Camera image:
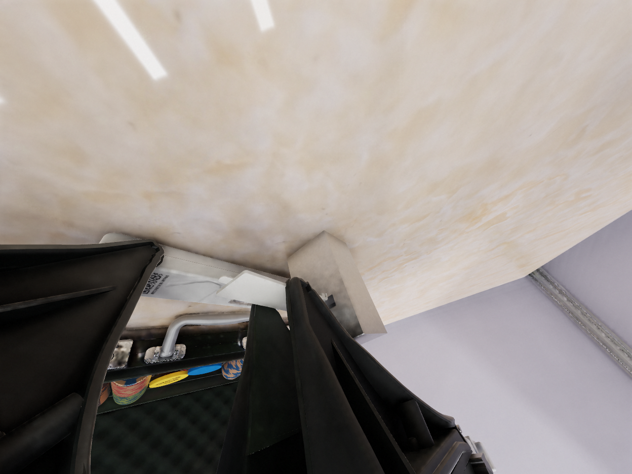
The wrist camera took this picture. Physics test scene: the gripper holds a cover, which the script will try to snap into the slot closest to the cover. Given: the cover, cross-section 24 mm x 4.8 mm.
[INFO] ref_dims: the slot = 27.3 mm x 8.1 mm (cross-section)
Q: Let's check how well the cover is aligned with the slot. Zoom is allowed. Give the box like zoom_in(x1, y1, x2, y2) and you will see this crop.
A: zoom_in(210, 190, 390, 370)
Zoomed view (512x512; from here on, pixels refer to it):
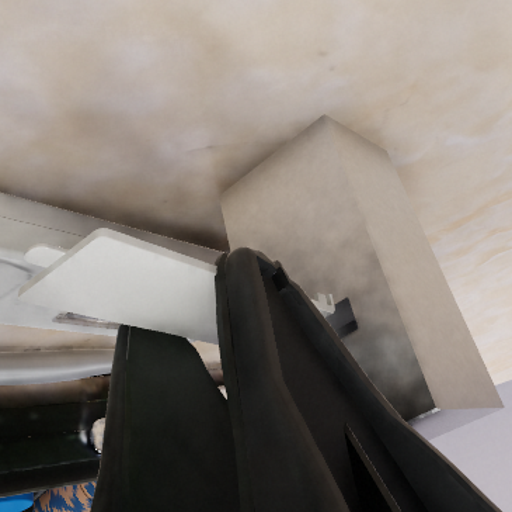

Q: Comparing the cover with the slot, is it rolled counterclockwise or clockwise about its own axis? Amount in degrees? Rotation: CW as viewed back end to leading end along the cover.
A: 2° clockwise

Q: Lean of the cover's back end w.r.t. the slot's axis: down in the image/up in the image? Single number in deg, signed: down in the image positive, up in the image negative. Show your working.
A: Leading end at [295, 325]
50 mm back along its center line: [113, 272]
If it were straight, that would be at [109, 298]
The difference has a component of 26.5 px up in the image
At about 6.05 px/mm, that's 26.5 / 6.05 = 4.4 mm
Its back end leans asin(4.4 / 50) = 5° that way, so its leading end points down in the image
So: -5

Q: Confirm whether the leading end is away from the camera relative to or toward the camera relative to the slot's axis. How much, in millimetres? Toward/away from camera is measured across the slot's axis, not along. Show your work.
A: Leading end at [295, 325], slot at [311, 336]
Gap along the axis ≈ 9.6 mm
Pushed straight in, it lands at [320, 328]
Its miss has a component of 7.7 px toward the camera
Scale that way ≈ 3.17 px/mm
Offset = 7.7 / 3.17 = 2.4 mm
So: 2.4 mm toward

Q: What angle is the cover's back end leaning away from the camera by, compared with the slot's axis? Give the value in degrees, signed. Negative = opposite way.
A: 1
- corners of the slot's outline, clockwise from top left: [269, 343], [347, 296], [358, 328], [276, 374]
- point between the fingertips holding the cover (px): [231, 302]
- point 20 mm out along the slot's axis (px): [255, 329]
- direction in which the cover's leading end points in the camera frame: [0.63, 0.41, 0.66]
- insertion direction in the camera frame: [0.63, 0.33, 0.70]
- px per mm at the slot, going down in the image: 4.3
